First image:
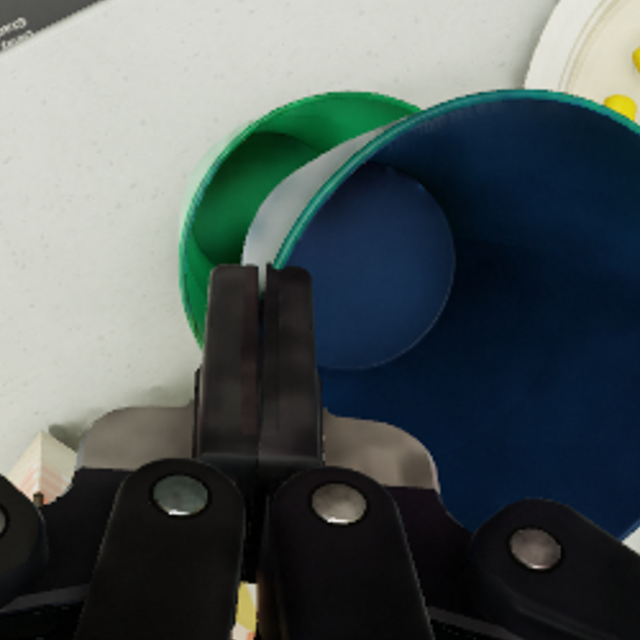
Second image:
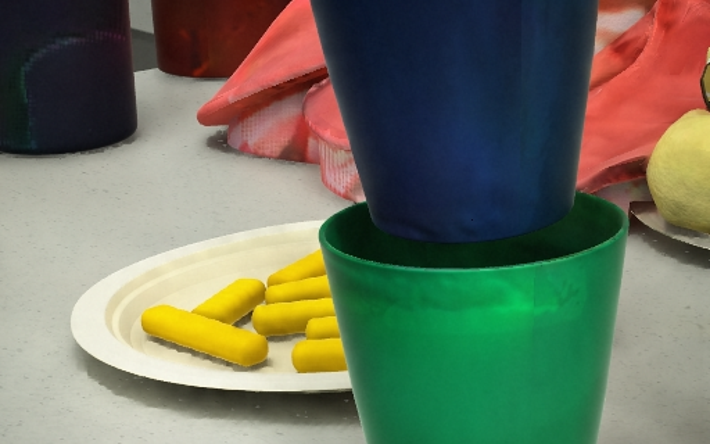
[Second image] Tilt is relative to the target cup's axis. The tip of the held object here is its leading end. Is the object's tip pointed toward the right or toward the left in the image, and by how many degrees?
Toward the right, 2°
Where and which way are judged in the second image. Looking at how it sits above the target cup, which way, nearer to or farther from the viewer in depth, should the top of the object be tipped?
Away from the viewer
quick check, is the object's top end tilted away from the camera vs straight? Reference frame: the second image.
no
